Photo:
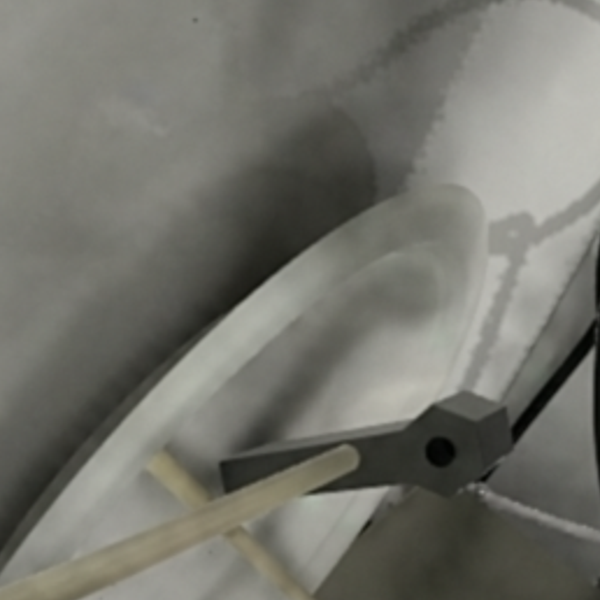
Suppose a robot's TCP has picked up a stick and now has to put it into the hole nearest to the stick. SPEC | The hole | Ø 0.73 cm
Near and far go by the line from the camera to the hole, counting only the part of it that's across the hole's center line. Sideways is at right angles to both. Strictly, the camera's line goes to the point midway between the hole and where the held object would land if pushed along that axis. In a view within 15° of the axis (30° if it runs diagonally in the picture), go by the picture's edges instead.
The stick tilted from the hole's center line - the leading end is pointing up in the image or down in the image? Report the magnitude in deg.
0°
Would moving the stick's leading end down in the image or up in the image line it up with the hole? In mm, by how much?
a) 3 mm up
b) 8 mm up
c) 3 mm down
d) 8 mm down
d
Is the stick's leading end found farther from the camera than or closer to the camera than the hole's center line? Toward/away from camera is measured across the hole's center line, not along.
farther
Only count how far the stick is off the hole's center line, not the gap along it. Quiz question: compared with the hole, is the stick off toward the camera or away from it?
Away from it
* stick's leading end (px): (348, 457)
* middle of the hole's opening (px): (440, 452)
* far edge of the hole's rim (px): (426, 458)
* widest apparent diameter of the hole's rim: 32 px
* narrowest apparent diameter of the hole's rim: 30 px
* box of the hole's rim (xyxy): [424, 436, 455, 467]
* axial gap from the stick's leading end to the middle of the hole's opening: 28 mm
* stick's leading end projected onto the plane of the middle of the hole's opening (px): (393, 437)
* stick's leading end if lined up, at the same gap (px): (399, 474)
